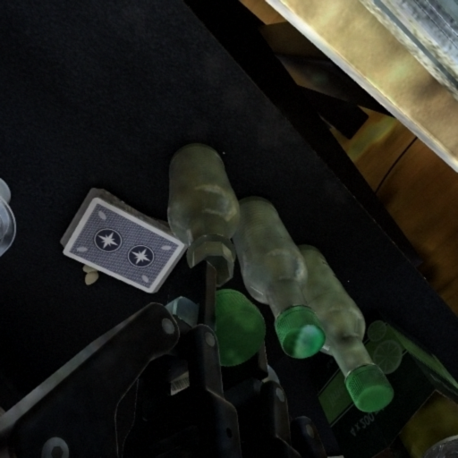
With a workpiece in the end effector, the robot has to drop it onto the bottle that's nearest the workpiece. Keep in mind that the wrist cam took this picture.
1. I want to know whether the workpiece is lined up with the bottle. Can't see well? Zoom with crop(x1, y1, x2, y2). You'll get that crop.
crop(120, 190, 300, 370)
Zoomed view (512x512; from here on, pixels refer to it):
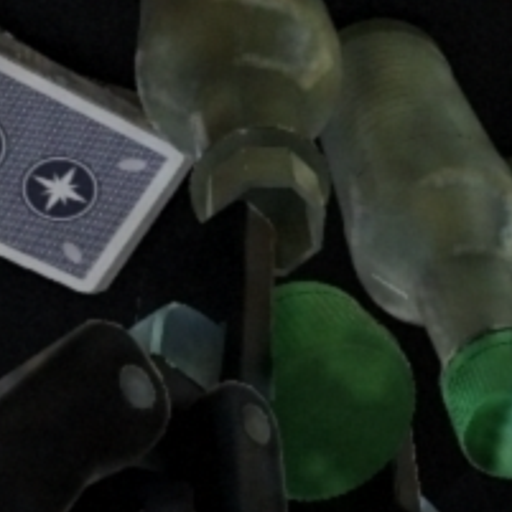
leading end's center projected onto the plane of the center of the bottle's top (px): (267, 228)

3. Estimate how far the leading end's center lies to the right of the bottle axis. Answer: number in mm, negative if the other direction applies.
0
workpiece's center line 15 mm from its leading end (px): (330, 417)

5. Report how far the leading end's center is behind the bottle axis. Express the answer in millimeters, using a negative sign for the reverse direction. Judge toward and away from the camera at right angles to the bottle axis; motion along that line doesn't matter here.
0
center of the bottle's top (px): (267, 228)
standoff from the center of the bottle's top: 37 mm

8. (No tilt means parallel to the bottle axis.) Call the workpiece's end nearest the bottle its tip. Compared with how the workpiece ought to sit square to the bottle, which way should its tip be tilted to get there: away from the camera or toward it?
Toward it
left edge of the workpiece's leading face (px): (205, 393)
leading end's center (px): (290, 363)
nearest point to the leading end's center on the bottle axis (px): (290, 364)
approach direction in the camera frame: [-0.13, -0.44, 0.89]
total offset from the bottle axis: 0 mm
